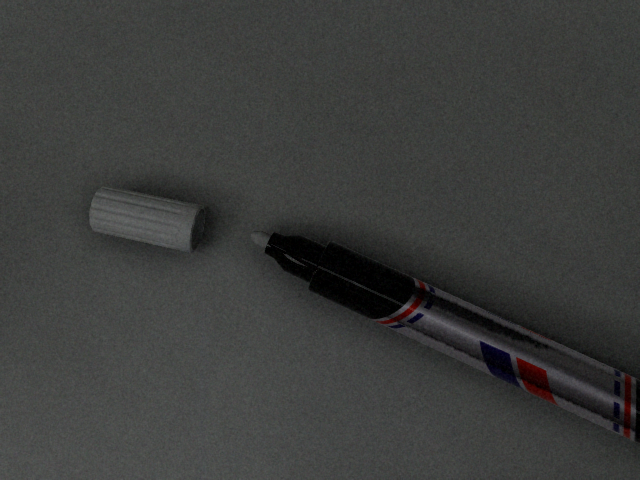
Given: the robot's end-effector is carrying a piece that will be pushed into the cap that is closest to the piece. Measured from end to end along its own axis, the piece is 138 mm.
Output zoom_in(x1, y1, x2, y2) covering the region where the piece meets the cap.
zoom_in(150, 110, 370, 330)
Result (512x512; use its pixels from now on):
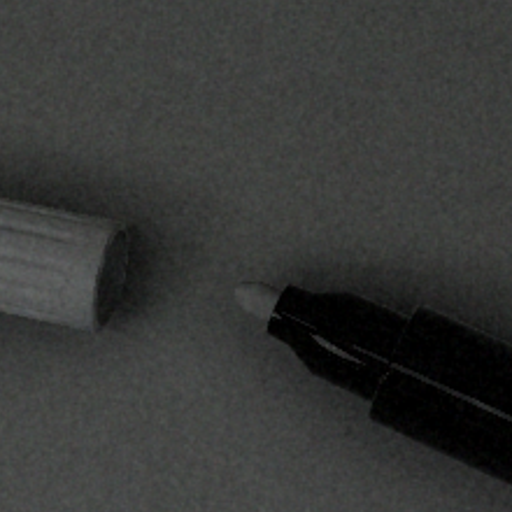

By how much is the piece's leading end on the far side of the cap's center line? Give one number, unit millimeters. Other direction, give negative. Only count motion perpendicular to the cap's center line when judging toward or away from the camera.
2

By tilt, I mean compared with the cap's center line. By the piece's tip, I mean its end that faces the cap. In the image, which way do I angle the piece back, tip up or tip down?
Tip down

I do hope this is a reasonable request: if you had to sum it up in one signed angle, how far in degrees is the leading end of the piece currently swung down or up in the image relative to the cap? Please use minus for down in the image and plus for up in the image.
+12°

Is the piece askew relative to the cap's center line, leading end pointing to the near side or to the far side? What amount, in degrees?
far side, 5°

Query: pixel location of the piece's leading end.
(233, 288)

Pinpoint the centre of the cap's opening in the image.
(112, 278)

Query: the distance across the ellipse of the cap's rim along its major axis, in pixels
98 px

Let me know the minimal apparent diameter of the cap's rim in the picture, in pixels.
23 px

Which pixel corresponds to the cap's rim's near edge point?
(100, 275)

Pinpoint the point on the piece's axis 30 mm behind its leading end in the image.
(462, 392)

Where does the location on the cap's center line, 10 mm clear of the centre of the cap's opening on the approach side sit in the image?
(194, 295)

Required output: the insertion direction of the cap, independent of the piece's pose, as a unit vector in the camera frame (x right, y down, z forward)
[-0.98, -0.21, -0.01]

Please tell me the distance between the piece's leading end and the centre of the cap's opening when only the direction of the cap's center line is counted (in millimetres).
14 mm

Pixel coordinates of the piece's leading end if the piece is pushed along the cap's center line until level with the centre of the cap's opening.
(118, 263)
